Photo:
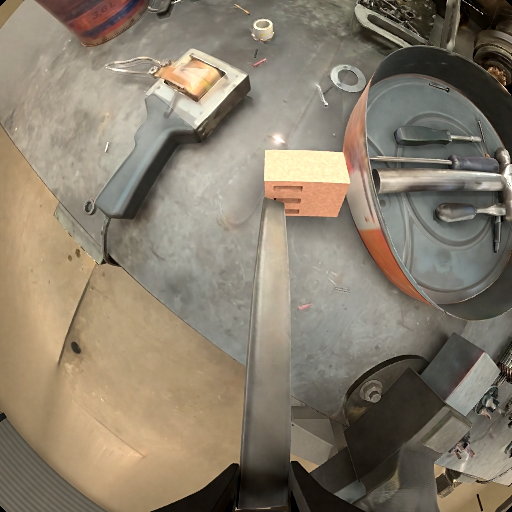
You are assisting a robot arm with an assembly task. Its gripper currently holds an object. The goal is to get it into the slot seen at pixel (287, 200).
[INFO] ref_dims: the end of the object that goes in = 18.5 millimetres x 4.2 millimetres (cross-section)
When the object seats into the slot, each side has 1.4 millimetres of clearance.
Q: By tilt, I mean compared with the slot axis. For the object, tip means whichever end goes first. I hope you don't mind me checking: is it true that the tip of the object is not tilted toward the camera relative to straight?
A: Yes
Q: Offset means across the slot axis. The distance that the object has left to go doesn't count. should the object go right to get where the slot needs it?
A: yes
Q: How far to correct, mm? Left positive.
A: -10.7 mm
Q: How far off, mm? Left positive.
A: 10.7 mm
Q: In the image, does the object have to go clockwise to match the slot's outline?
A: No.
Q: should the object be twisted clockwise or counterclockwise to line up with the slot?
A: counterclockwise
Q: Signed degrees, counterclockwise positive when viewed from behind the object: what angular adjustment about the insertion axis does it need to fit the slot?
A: +21
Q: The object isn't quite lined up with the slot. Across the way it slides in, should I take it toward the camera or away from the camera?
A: away
